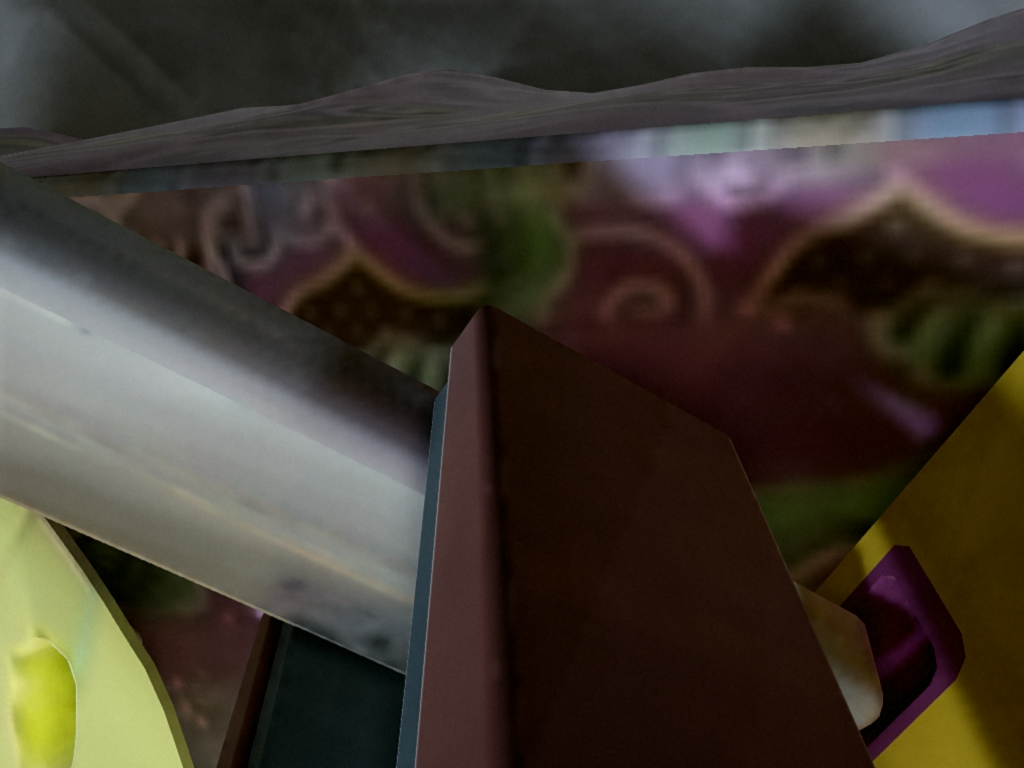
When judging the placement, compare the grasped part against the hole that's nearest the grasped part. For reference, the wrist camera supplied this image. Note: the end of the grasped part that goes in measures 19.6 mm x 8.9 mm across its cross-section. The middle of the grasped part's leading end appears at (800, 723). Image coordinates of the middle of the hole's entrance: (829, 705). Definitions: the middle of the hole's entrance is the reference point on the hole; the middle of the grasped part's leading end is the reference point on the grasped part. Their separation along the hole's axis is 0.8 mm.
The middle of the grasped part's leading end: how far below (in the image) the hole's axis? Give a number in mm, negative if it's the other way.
2.1
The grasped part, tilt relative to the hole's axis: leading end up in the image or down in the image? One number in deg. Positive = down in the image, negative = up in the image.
6
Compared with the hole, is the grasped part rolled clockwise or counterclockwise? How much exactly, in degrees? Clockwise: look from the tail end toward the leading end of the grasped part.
Clockwise, 9°
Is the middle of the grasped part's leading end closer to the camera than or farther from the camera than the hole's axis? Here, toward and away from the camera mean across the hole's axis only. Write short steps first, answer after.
Leading end at (800, 723), hole at (829, 705)
Gap along the axis ≈ 0.8 mm
Pushed straight in, it lands at (809, 726)
Its miss has a component of 15.0 px farther from the camera
Scale that way ≈ 8.22 px/mm
Offset = 15.0 / 8.22 = 1.8 mm
=> Farther
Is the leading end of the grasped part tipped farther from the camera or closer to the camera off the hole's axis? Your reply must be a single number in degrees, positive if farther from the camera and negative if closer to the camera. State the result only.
2
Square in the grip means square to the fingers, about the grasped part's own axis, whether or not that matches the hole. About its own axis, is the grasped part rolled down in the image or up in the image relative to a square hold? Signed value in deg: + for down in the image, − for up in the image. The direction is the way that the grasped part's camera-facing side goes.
5
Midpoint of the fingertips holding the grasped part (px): (481, 561)
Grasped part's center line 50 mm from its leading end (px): (224, 438)
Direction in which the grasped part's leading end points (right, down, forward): [0.85, 0.47, 0.25]
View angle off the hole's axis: 52°
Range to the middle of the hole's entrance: 8.3 cm
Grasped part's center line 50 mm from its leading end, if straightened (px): (190, 508)
